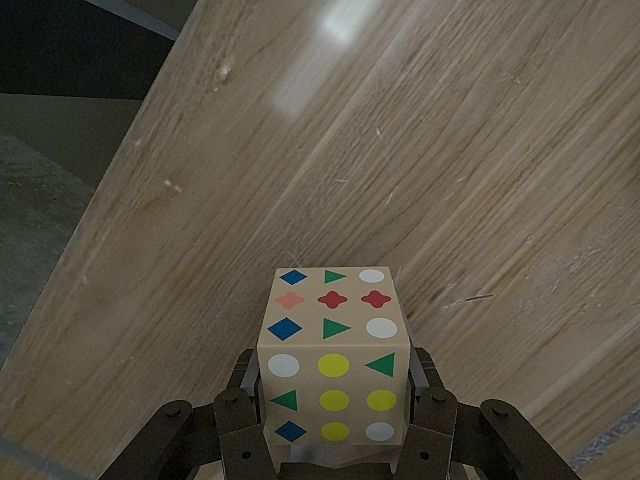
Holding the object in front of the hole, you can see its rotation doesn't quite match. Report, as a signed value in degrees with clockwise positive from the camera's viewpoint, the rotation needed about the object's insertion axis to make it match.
-1.9 degrees
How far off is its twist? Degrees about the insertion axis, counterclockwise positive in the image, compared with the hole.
-1.9
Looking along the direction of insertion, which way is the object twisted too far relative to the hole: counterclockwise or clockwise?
clockwise
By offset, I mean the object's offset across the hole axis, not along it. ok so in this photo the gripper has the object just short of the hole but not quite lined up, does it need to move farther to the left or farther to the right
farther to the right
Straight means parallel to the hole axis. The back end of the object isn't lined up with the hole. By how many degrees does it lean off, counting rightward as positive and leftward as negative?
+17.4°
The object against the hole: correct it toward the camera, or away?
away
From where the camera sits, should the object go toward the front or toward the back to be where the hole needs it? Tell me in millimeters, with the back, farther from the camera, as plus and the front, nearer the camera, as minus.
+4 mm
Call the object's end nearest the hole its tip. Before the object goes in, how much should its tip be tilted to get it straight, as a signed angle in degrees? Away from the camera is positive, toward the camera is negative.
-12.8°
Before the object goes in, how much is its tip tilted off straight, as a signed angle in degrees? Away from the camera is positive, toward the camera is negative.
+12.8°
